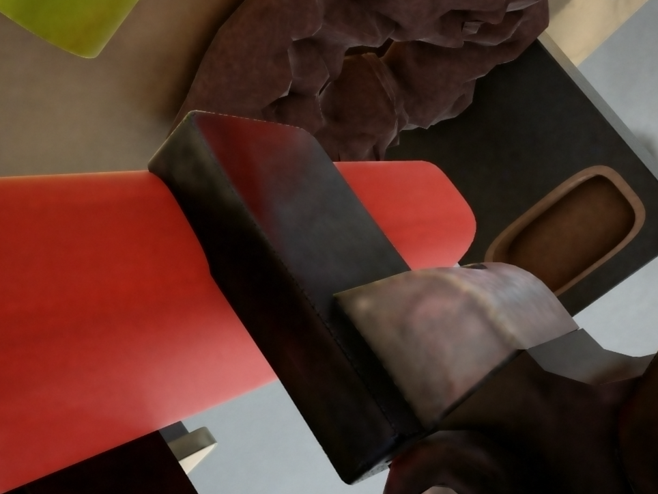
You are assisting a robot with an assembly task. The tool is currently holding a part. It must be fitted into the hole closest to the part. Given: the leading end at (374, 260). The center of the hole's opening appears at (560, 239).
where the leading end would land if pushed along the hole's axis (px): (533, 224)

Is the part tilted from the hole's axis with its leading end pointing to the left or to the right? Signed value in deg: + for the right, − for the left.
1
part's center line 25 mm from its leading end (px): (301, 278)
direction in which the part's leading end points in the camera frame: [0.49, -0.09, 0.87]

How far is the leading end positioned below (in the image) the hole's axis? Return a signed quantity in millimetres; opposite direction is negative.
-4

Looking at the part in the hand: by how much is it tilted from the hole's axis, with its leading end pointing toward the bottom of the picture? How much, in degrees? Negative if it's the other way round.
-1
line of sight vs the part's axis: 27°

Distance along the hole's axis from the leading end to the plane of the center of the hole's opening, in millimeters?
Can't tell exactly when looking along the axis: probably 104 to 130 mm. A side view would settle it.
